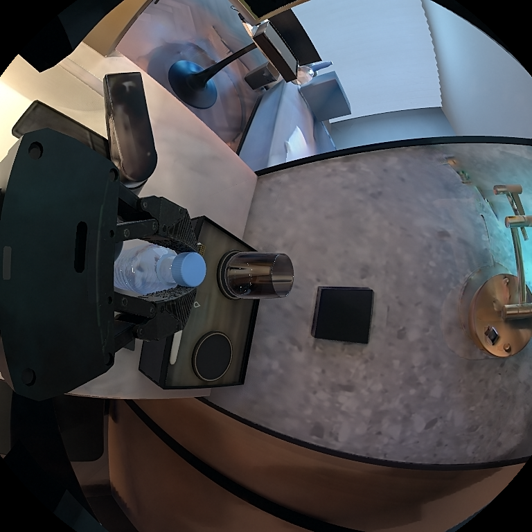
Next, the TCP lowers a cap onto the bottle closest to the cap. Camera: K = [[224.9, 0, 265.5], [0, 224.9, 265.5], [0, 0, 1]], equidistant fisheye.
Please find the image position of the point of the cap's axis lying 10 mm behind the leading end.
(191, 269)
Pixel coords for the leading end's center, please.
(184, 269)
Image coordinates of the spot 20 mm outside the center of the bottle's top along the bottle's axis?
(187, 269)
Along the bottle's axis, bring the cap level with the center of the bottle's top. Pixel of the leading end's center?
(175, 269)
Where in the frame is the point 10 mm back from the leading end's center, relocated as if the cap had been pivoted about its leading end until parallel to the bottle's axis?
(190, 269)
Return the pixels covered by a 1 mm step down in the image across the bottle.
1.1
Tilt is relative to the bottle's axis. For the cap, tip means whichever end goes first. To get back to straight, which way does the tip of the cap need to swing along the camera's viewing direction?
Away from the camera
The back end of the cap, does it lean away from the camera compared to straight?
Yes
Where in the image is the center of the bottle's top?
(175, 269)
